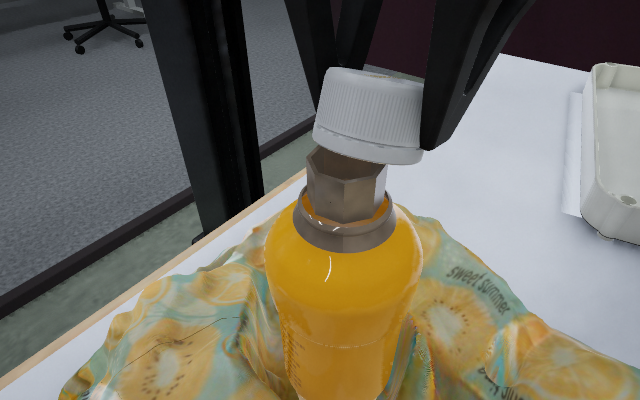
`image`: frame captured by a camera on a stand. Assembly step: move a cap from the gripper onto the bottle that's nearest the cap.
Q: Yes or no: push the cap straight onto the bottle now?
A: No. Tilt the cap's tail end 9° left and 19° towards the camera, pivoting on its lower end. Move the cap 5.5 mm left and 8.4 mm away from the camera. Then push it straight on.
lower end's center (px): (366, 147)
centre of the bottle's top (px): (347, 158)
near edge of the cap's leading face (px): (370, 162)
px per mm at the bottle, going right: 3.2
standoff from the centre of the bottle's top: 9.8 mm
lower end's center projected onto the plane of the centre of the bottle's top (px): (364, 175)
